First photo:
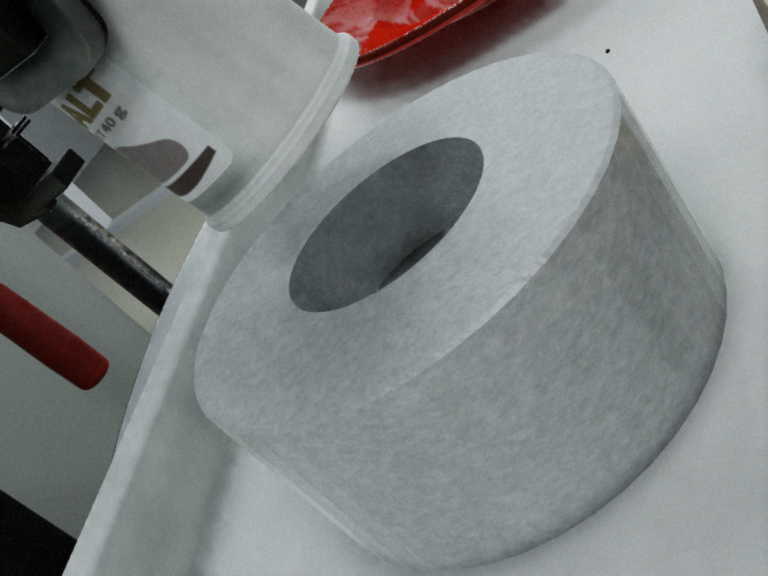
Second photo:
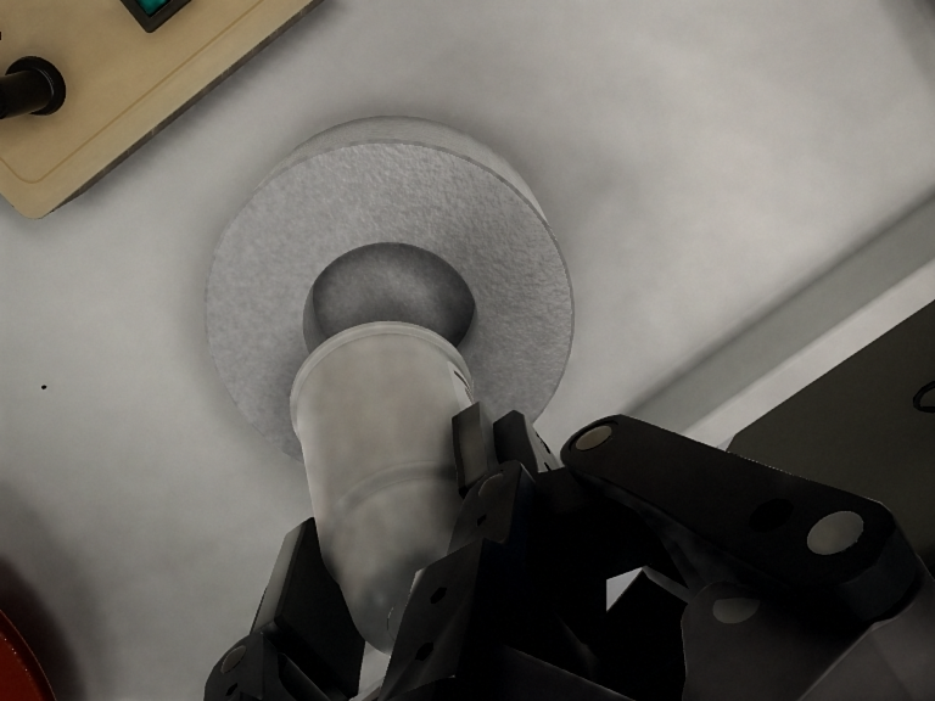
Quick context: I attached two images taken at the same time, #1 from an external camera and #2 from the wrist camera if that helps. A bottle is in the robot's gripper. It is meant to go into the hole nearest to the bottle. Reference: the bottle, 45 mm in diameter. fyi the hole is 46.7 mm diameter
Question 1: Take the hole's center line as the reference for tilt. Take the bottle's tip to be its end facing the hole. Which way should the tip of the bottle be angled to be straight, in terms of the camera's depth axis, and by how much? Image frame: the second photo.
Away from the camera, 6°

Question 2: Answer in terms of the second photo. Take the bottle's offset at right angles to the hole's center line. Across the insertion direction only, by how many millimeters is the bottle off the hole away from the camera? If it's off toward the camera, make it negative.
+10.9 mm

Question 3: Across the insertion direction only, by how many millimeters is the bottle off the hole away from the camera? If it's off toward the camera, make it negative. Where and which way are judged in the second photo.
+10.9 mm

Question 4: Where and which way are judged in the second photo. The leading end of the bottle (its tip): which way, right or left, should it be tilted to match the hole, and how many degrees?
Right, 10°

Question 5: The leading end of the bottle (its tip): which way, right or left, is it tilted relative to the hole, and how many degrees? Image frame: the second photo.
Left, 10°
